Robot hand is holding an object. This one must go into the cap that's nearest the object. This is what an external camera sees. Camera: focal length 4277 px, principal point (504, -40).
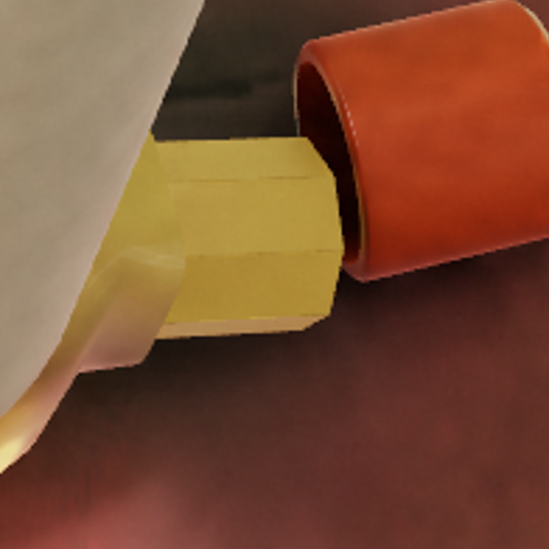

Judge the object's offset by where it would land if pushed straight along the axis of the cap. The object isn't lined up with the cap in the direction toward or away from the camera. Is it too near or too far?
Too near

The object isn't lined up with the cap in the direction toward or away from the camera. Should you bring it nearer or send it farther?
Farther

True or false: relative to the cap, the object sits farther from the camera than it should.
False

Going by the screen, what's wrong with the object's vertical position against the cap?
It's low

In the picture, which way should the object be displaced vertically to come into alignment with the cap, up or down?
Up

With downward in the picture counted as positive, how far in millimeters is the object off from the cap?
+5 mm

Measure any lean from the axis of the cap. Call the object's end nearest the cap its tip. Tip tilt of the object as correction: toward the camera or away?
As correction, the tip should be tilted 12° toward the camera.

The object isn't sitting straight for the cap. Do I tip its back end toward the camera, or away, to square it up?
Away

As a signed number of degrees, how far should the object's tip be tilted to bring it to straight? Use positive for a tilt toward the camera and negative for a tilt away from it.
+12°

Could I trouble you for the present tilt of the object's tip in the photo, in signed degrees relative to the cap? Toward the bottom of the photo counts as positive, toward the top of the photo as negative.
+10°

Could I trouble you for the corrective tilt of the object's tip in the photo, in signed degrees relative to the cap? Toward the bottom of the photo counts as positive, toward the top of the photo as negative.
-10°
